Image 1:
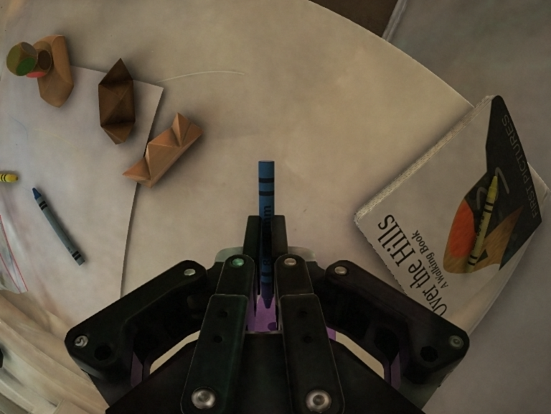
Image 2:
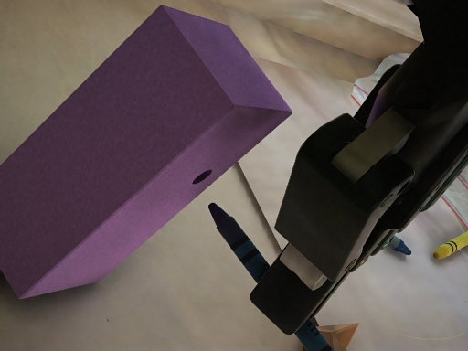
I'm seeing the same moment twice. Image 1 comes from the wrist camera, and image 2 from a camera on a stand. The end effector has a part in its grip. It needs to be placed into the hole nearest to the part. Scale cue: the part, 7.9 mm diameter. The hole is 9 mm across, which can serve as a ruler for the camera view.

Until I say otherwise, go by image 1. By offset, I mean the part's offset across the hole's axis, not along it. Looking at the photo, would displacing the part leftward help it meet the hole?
No
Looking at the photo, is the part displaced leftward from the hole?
Yes
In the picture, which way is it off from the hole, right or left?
left
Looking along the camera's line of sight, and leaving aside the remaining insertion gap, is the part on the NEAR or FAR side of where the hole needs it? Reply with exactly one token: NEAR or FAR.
FAR
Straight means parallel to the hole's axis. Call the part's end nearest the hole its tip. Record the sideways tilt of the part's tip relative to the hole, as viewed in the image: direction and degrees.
Right, 5.1°
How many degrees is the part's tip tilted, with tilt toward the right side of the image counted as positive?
5.1°
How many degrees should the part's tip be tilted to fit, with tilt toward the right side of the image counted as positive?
-5.1°
